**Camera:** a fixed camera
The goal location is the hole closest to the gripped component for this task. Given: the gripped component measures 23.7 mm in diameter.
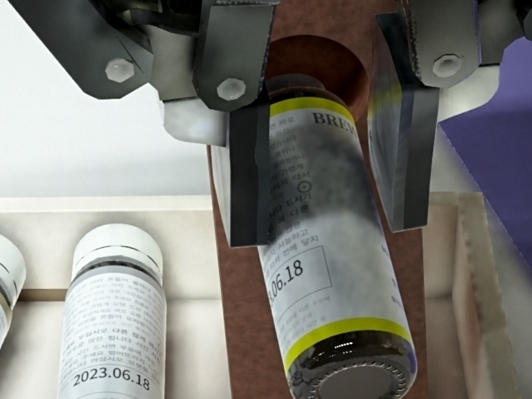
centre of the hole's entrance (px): [303, 90]
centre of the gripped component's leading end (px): [286, 100]
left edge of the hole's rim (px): [237, 92]
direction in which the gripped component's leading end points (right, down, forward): [-0.13, -0.77, 0.63]
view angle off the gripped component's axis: 51°
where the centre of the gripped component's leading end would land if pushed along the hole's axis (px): [285, 83]

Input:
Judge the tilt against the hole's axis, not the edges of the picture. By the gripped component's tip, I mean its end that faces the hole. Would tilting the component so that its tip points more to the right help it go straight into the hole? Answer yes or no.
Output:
yes

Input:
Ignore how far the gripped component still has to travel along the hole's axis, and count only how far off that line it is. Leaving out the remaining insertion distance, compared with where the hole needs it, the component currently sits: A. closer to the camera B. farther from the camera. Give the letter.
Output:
A

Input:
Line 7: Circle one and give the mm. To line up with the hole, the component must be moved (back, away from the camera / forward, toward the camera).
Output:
Back, away from the camera, 1.8 mm

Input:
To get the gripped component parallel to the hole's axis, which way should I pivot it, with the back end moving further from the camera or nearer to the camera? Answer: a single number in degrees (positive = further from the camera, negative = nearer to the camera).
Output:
-17
